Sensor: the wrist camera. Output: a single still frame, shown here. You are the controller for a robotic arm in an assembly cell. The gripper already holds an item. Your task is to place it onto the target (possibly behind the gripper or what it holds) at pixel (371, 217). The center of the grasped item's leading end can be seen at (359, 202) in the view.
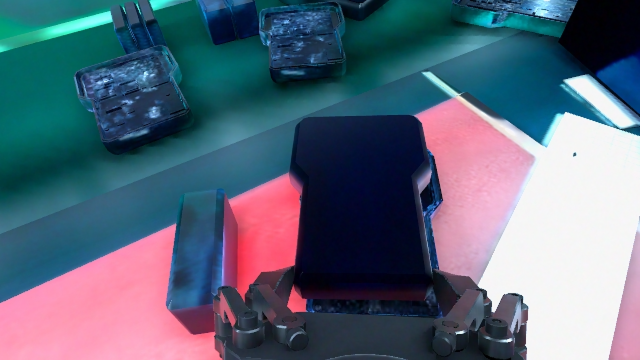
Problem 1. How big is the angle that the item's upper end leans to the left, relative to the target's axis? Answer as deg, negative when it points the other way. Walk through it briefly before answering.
Leading end at (359, 202)
20 mm back along its center line: (359, 184)
If it were straight, that would be at (360, 184)
The difference has a component of 0.3 px to the left
At about 1.49 px/mm, that's 0.3 / 1.49 = 0.2 mm
Its upper end leans asin(0.2 / 20) = 1° that way, so its leading end points to the right
Final answer: 1
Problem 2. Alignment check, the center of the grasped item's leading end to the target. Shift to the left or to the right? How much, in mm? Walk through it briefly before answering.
Leading end at (359, 202), target at (371, 217)
Gap along the axis ≈ 6.4 mm
Pushed straight on, it lands at (359, 207)
Its miss has a component of 12.5 px to the left
Scale that way ≈ 1.4 px/mm
Offset = 12.5 / 1.4 = 8.9 mm
Final answer: 8.9 mm right
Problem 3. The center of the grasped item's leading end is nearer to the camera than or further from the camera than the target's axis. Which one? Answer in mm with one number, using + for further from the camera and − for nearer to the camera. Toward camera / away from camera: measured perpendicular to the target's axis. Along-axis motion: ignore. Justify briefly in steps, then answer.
Leading end at (359, 202), target at (371, 217)
Gap along the axis ≈ 6.4 mm
Pushed straight on, it lands at (359, 207)
Its miss has a component of 8.4 px further from the camera
Scale that way ≈ 1.13 px/mm
Offset = 8.4 / 1.13 = 7.4 mm
Final answer: 7.4
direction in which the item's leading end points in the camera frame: [0.07, 0.65, 0.76]
